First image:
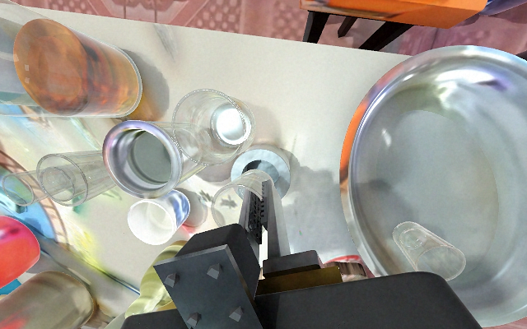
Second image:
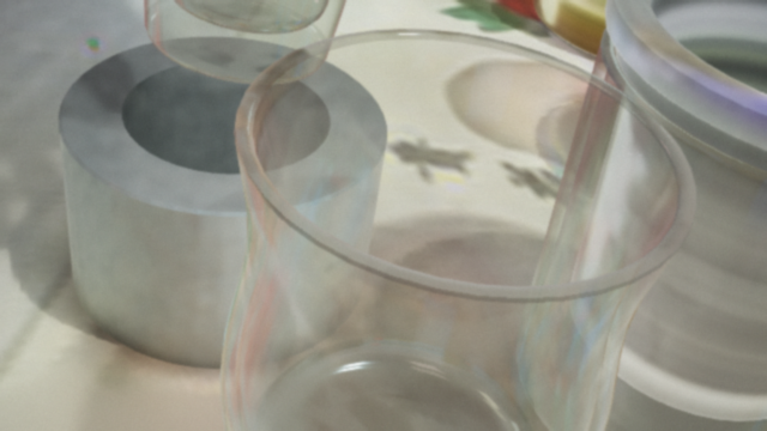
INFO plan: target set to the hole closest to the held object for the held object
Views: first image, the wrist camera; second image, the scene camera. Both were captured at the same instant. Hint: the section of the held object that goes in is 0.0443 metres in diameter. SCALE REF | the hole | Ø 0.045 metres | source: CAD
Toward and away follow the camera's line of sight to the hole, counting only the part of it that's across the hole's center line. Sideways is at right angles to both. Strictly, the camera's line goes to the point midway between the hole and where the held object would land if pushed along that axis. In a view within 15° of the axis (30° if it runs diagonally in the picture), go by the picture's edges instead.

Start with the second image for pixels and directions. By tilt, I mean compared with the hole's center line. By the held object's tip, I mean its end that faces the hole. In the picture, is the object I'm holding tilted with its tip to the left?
Yes
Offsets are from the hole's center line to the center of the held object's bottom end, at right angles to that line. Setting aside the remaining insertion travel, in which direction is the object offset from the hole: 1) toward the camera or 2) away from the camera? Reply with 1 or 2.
2
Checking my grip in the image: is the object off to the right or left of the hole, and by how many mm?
Right, 1 mm
